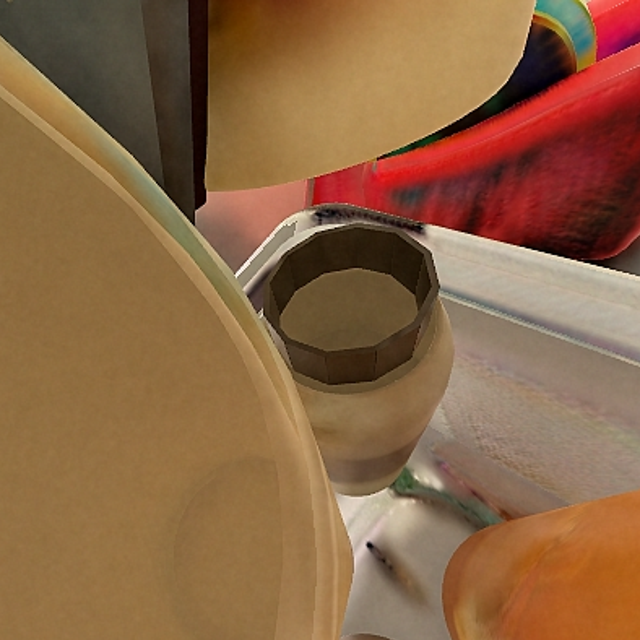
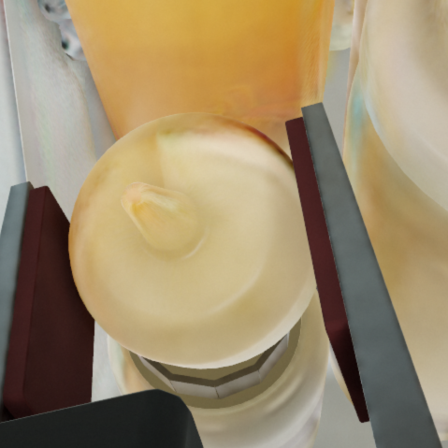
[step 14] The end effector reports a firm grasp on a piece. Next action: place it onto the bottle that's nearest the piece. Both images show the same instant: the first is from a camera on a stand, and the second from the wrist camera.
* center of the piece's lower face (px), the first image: (313, 115)
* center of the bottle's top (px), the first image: (343, 284)
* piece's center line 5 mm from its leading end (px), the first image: (308, 64)
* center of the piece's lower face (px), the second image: (205, 245)
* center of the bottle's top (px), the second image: (205, 299)
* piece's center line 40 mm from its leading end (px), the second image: (136, 197)
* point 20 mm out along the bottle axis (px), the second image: (196, 269)
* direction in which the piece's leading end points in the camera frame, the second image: [0.26, 0.30, 0.92]
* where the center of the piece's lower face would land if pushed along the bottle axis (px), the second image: (220, 301)
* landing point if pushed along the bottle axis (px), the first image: (330, 291)

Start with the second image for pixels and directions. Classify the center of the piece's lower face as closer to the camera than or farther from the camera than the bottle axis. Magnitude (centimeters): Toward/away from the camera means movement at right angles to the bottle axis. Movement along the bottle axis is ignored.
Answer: closer, 0.1 cm

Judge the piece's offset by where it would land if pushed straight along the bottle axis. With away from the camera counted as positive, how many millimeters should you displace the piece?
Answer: 1 mm

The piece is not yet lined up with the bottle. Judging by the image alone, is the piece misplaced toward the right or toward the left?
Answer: Toward the right

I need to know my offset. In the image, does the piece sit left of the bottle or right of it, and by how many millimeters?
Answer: Right of it, 3 mm

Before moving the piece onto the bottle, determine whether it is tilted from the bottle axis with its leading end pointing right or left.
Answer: right

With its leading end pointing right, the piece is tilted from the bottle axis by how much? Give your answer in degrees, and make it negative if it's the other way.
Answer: 11

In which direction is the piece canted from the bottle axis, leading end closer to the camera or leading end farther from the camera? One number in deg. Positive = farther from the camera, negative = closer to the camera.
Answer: 7
